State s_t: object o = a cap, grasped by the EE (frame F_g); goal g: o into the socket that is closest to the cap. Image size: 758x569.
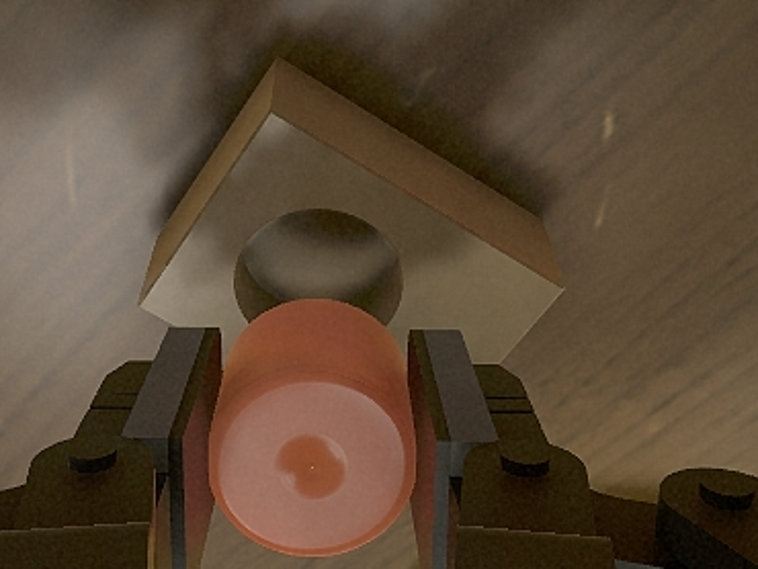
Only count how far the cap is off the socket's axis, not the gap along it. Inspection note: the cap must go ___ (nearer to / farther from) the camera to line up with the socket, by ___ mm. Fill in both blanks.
Nearer to, 2 mm
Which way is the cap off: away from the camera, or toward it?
away
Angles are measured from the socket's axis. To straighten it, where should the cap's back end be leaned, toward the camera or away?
It should be leaned away from the camera.
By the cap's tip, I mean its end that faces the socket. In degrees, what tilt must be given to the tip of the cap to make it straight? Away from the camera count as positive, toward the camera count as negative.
-11°
